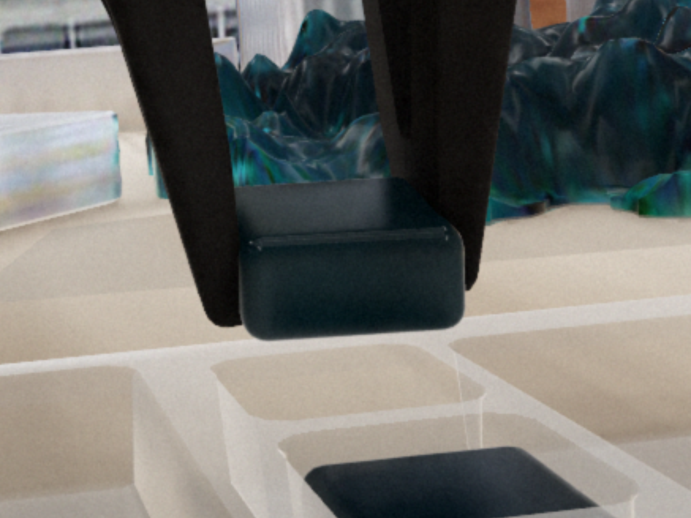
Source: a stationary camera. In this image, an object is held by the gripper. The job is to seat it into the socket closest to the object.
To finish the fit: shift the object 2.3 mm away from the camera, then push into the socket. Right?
No. Swing the object's upper end 2.3° left and 8.4° away from the camera, pivoting on its leading end. Twist it 5.8° counterclockwise, as seen from its upper end. Then make that move, and guide it straight in.
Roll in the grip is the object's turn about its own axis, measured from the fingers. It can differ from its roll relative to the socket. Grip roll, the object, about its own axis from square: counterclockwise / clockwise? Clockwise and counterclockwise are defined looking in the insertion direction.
counterclockwise
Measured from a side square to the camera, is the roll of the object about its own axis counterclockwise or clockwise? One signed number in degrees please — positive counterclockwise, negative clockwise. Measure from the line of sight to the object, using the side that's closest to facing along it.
11.1
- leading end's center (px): (335, 303)
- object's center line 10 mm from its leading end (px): (332, 204)
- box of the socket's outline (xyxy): [206, 341, 496, 423]
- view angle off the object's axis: 69.7°
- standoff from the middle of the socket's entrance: 7.9 mm
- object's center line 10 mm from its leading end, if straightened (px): (328, 200)
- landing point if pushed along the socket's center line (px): (342, 384)
